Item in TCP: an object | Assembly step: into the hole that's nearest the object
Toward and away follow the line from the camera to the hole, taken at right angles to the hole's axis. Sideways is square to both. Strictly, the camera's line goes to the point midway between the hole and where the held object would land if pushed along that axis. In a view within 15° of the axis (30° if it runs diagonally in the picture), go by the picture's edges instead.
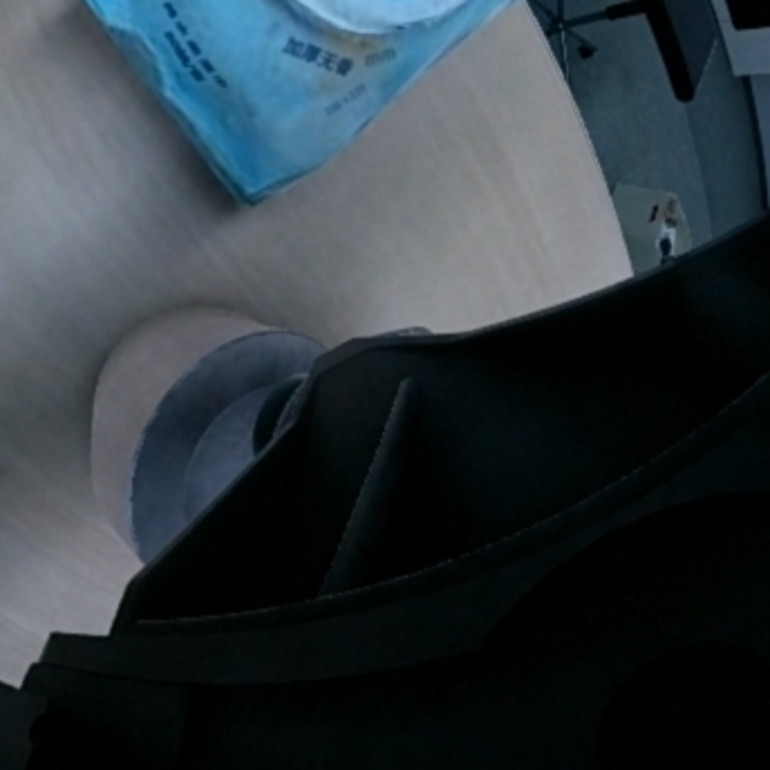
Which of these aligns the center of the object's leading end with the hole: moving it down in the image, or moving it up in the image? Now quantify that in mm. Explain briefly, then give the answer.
Leading end at (293, 427), hole at (266, 477)
Gap along the axis ≈ 12.5 mm
Pushed straight in, it lands at (265, 415)
Its miss has a component of 54.8 px up in the image
Scale that way ≈ 2.99 px/mm
Offset = 54.8 / 2.99 = 18.3 mm
Final answer: down, 18.3 mm

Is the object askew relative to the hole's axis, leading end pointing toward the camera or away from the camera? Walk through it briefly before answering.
If it were straight, the object would be seen about 49° from end-on
It's seen about 54° from end-on
Its back end leans 54 - 49 = 5° away from the camera, so its leading end points toward the camera
Final answer: toward

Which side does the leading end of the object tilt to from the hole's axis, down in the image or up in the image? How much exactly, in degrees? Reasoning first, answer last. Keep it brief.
Leading end at (293, 427)
10 mm back along its center line: (319, 437)
If it were straight, that would be at (318, 436)
The difference has a component of 0.2 px down in the image
At about 3.42 px/mm, that's 0.2 / 3.42 = 0.1 mm
Its back end leans asin(0.1 / 10) = 1° that way, so its leading end points up in the image
Final answer: up, 1°

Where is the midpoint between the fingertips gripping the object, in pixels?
(345, 359)

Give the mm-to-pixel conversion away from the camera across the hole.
2.0
